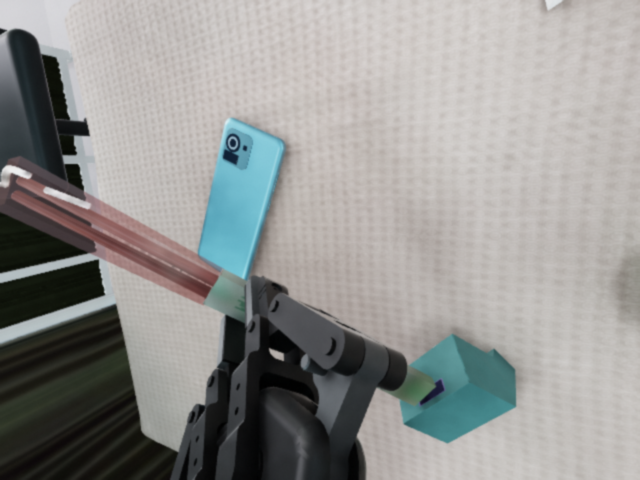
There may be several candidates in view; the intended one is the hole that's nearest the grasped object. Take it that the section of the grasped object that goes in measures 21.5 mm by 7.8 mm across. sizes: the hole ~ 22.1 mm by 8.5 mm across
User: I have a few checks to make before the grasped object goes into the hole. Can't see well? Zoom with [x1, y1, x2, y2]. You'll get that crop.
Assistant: [380, 330, 480, 430]
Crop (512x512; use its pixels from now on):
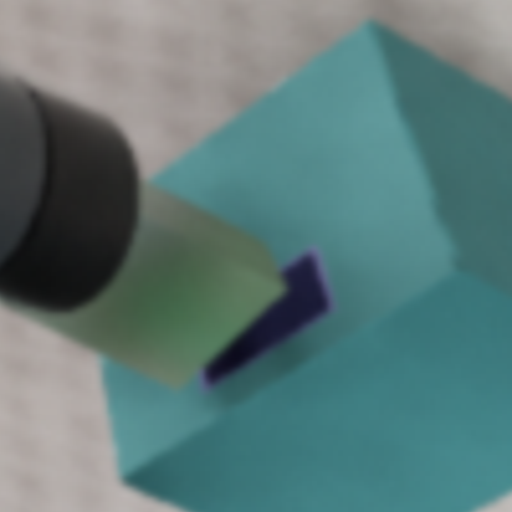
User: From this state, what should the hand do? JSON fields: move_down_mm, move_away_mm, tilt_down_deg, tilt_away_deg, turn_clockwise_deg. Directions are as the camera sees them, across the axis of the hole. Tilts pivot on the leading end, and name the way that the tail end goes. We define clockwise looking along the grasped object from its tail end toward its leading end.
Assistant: {"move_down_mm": -1.8, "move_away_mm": -1.6, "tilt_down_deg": 1, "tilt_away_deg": 0, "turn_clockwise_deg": 11}
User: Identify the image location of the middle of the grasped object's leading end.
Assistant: (222, 317)
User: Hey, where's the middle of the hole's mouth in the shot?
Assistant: (259, 319)
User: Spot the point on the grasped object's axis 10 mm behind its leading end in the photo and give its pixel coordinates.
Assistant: (166, 289)
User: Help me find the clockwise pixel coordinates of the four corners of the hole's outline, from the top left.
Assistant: (194, 328), (312, 250), (330, 309), (207, 387)
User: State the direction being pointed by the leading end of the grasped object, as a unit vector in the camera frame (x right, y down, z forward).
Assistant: [0.82, 0.49, 0.29]
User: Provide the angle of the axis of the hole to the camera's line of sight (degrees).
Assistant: 47 degrees
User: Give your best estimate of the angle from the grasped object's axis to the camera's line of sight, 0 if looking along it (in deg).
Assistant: 48 degrees
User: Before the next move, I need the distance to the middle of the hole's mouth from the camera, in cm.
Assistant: 26.6 cm
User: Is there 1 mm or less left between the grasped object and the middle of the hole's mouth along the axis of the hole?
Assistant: No
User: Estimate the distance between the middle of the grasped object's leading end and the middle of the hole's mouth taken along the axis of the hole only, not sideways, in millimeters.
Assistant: 4 mm
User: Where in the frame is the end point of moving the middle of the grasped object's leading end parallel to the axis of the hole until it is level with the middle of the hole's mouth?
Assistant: (246, 329)
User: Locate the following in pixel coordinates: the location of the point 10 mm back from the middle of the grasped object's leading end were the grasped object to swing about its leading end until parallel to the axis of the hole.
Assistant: (165, 289)
